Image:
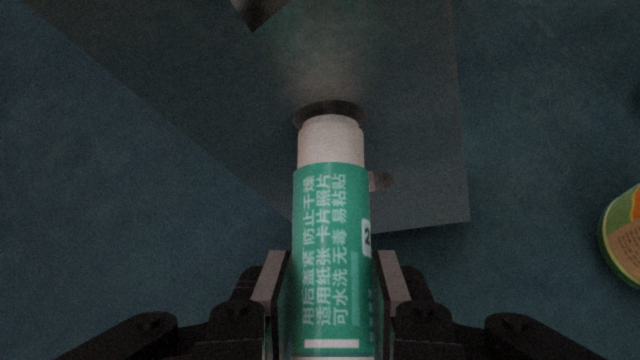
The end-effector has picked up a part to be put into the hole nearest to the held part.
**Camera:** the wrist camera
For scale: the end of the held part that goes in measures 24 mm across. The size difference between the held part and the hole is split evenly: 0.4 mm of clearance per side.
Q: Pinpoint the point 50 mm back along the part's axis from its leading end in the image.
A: (331, 279)
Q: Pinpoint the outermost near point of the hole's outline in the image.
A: (328, 100)
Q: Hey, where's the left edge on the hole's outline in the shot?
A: (292, 122)
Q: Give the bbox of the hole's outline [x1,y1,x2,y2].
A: [292, 100, 366, 136]
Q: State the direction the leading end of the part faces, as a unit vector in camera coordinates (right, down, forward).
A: [0.00, -0.95, 0.32]
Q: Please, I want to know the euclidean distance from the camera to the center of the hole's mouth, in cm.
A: 17.3 cm
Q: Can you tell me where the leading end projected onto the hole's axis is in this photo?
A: (330, 129)
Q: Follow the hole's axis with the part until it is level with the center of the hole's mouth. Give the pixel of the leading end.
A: (329, 116)
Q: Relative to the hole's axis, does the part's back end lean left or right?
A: Left
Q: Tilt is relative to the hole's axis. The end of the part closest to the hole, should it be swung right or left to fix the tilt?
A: It should be swung left.
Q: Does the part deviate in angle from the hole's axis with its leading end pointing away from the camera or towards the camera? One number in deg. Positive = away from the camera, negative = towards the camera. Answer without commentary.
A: -4
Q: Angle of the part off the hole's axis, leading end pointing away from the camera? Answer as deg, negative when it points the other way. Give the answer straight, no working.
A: -4
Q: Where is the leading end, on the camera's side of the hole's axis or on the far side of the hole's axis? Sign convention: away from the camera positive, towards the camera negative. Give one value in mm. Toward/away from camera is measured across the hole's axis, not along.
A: -2.4
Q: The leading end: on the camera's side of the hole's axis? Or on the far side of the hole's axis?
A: Camera's side
